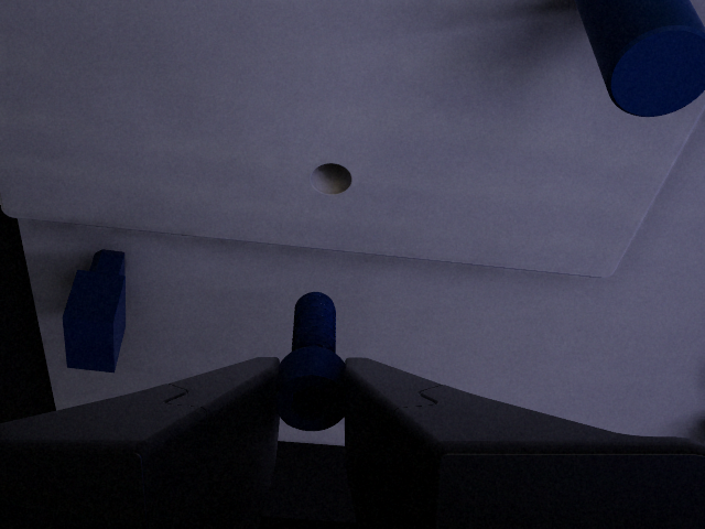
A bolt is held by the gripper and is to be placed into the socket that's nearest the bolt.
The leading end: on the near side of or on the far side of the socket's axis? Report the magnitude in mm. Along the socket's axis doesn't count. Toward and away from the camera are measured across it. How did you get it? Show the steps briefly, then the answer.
Leading end at (315,309), socket at (331,179)
Gap along the axis ≈ 35.9 mm
Pushed straight in, it lands at (320,188)
Its miss has a component of 9.2 px to the far side
Scale that way ≈ 3.35 px/mm
Offset = 9.2 / 3.35 = 2.7 mm
Answer: 2.7 mm to the far side
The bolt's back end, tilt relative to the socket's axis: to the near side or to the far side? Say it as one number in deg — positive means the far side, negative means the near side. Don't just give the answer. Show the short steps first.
If it were straight, the bolt would be seen about 50° from end-on
It's seen about 34° from end-on
Its back end leans 50 - 34 = 16° to the near side, so its leading end points to the far side
Answer: -16
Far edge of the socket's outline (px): (330,194)
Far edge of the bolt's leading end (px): (314,325)
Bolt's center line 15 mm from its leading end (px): (313,355)
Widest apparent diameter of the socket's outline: 40 px
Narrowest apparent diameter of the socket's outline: 30 px
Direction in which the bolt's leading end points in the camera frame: [-0.02, -0.52, 0.86]
